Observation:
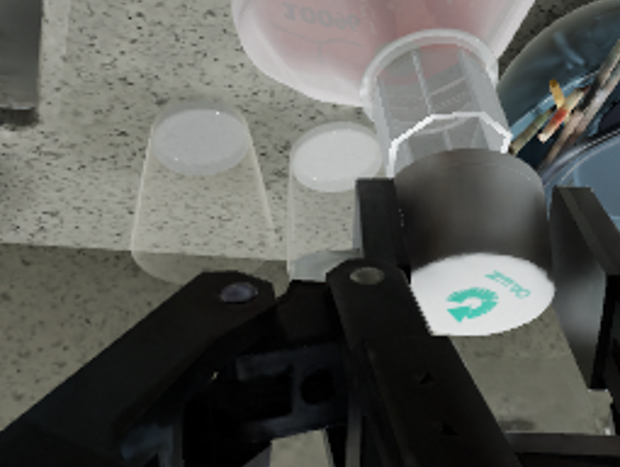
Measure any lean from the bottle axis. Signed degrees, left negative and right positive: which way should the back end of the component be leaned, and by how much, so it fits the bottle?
+9°

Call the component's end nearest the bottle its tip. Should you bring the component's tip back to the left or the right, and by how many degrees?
The left, 9°
